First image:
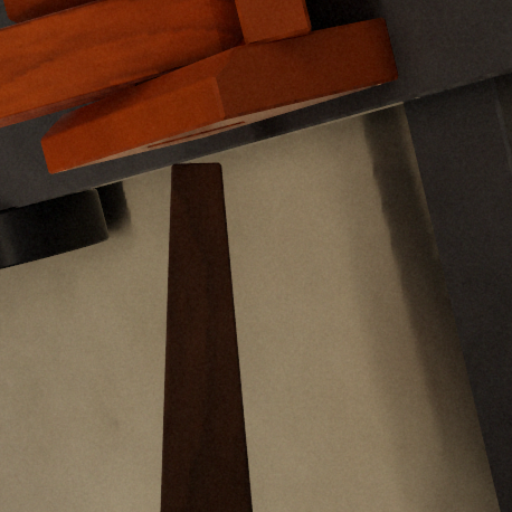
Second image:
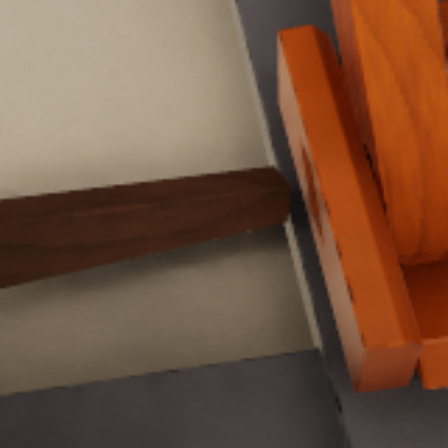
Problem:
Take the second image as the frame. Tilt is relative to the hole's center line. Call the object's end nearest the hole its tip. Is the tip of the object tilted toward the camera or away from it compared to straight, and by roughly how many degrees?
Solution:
Away from the camera, 21°
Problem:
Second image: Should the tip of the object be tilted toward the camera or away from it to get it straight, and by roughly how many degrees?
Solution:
Toward the camera, 21°
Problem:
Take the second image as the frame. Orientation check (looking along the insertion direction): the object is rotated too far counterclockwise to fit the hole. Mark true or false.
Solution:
False
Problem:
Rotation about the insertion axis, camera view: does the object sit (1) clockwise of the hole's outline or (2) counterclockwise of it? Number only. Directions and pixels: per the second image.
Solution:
1
